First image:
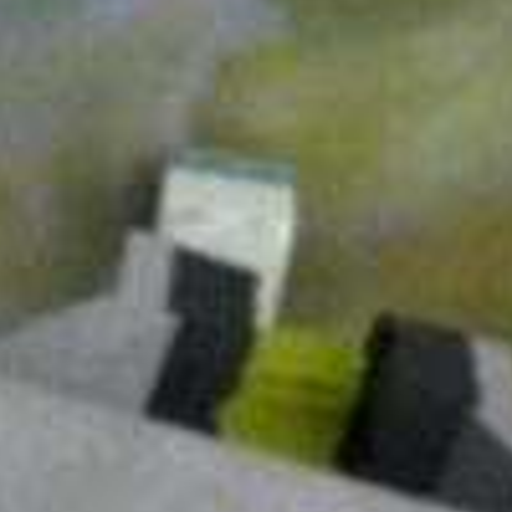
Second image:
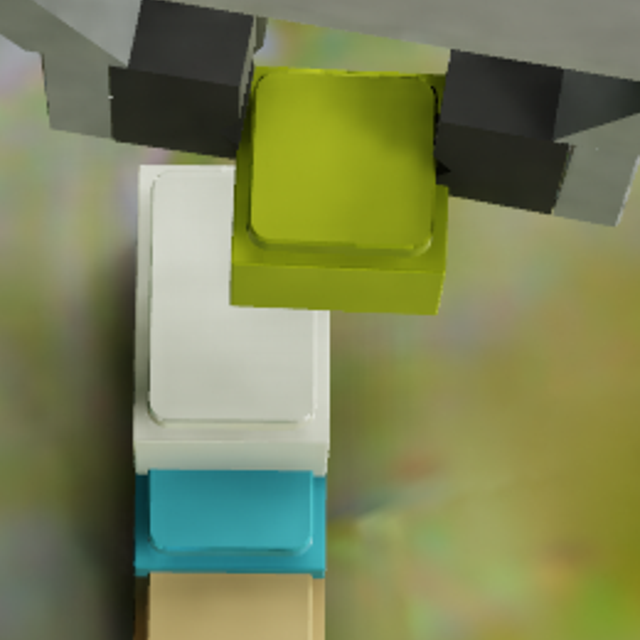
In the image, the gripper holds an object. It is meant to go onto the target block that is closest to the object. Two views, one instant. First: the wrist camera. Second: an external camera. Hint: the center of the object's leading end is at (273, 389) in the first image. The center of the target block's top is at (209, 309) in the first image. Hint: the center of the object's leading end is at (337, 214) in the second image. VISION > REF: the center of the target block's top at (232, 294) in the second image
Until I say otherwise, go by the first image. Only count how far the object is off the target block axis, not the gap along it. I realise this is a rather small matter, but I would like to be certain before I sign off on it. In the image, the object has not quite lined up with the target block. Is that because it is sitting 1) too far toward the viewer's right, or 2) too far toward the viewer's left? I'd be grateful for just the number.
1

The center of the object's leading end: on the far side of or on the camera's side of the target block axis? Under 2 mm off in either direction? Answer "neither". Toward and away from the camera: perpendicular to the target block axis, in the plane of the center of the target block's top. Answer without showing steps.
neither

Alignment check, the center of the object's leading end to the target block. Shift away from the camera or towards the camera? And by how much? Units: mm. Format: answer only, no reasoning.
towards, 0.1 mm

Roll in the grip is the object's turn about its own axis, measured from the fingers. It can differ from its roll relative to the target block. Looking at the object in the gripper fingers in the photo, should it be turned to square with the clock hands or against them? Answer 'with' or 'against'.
with

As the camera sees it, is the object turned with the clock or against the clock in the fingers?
against
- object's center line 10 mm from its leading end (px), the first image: (272, 441)
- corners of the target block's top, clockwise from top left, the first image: (167, 219), (282, 238), (250, 394), (138, 377)
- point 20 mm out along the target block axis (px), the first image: (200, 403)
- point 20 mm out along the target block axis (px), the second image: (233, 207)
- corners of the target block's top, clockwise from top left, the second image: (150, 167), (318, 169), (317, 424), (145, 422)
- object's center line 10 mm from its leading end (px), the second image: (342, 165)
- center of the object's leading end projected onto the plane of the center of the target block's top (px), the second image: (330, 285)
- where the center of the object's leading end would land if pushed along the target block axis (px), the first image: (276, 313)
